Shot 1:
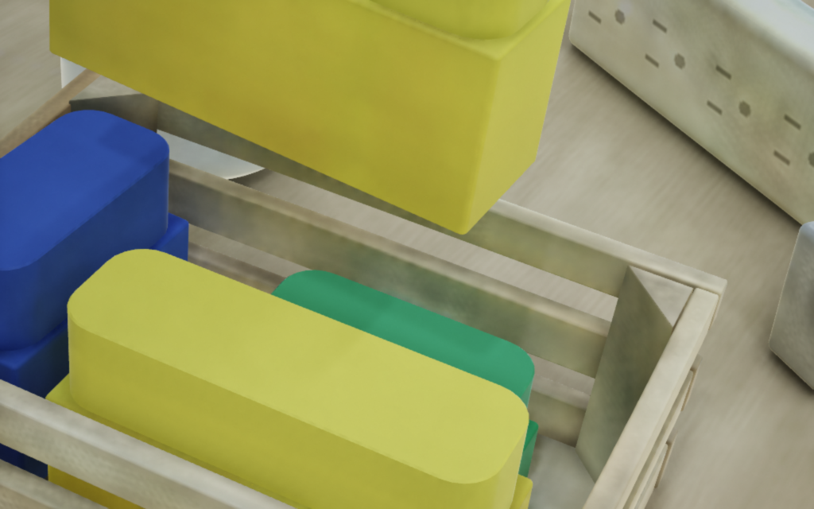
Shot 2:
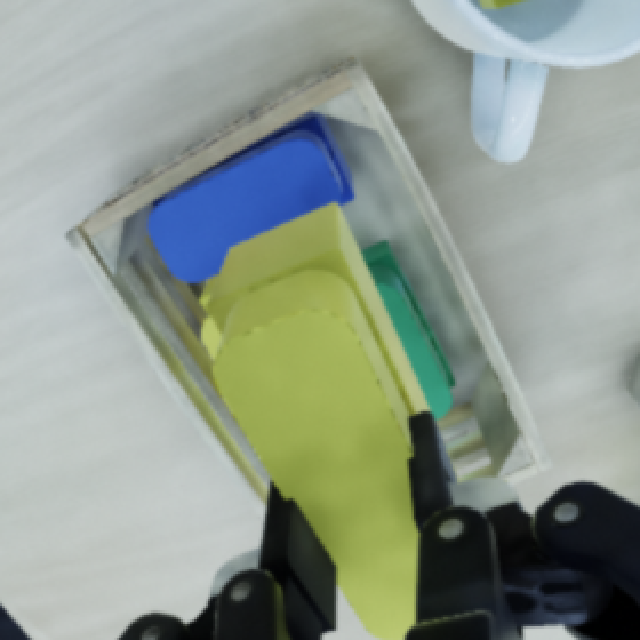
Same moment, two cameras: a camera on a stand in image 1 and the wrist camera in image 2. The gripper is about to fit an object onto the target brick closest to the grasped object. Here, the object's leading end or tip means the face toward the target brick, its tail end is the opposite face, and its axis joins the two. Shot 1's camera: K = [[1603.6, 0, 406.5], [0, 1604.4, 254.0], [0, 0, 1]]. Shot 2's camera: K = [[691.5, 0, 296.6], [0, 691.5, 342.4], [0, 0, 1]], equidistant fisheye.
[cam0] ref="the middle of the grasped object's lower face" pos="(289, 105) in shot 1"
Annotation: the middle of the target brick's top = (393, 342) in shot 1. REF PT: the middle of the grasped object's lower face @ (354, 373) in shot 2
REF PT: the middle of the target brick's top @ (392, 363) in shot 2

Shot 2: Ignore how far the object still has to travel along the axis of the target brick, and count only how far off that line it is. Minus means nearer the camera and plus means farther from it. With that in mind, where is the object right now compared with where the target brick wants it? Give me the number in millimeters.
-24.2 mm
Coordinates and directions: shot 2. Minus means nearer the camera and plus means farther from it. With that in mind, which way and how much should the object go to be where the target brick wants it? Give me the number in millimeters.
+24.2 mm
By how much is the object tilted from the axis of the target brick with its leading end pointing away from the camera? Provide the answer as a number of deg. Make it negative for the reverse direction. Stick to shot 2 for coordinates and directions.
-1
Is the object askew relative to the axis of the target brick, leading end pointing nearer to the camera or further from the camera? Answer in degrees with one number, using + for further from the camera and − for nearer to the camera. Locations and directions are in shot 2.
-1
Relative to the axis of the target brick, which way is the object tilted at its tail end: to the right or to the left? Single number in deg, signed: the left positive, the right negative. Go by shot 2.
-1
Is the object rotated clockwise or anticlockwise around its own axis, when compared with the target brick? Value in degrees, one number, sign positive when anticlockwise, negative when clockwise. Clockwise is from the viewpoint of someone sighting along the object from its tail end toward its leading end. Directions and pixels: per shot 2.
-4
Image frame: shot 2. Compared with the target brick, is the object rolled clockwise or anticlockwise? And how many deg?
4 degrees clockwise
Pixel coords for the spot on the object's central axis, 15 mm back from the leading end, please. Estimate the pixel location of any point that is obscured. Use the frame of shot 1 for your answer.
(296, 39)
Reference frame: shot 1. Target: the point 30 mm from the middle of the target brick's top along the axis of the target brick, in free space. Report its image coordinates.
(407, 230)
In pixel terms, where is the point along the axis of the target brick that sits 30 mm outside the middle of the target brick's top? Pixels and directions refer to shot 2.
(398, 404)
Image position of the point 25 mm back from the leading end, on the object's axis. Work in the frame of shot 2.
(357, 421)
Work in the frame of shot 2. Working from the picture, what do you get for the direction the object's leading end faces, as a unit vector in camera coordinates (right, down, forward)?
[0.04, -0.44, 0.90]
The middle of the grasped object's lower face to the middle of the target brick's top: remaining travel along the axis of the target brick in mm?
51.6 mm
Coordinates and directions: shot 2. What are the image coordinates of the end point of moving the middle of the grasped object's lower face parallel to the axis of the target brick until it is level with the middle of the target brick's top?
(351, 304)
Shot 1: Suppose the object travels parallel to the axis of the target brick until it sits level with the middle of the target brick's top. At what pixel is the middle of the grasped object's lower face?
(275, 305)
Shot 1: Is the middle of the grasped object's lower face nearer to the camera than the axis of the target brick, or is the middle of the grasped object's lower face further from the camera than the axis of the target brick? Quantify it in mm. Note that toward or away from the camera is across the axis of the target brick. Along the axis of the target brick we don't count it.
8.2 mm further
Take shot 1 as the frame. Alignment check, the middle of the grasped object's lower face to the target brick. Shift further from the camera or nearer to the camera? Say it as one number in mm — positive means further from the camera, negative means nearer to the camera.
-8.2
